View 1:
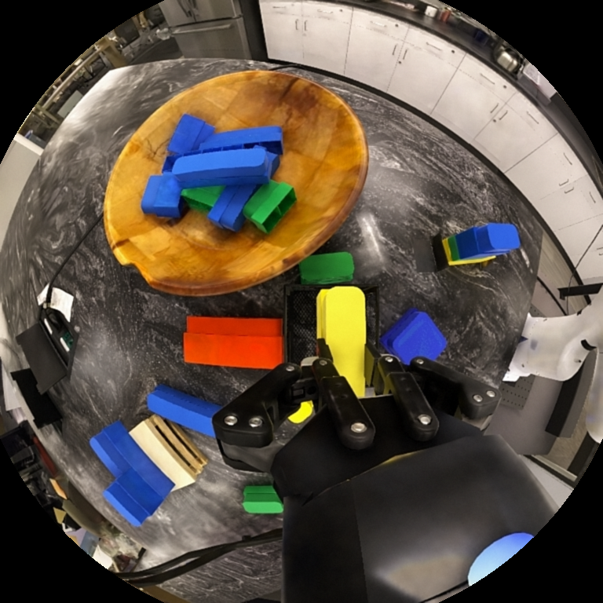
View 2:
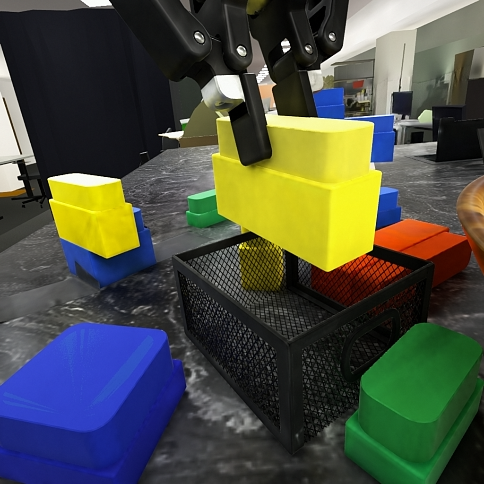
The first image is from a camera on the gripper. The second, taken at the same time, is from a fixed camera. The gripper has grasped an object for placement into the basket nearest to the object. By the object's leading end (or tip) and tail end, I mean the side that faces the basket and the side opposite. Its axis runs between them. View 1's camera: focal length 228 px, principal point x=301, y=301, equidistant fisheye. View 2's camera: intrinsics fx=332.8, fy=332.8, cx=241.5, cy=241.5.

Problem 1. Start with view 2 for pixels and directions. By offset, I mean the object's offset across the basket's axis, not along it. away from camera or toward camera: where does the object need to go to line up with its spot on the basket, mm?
toward camera, 5.2 mm
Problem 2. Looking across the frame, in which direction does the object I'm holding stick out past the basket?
To the left.
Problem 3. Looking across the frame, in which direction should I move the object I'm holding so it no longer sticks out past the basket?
To the right.
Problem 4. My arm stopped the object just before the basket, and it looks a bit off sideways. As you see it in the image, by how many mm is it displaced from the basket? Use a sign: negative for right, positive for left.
+2.9 mm
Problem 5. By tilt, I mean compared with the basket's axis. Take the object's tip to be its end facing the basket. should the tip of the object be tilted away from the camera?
no
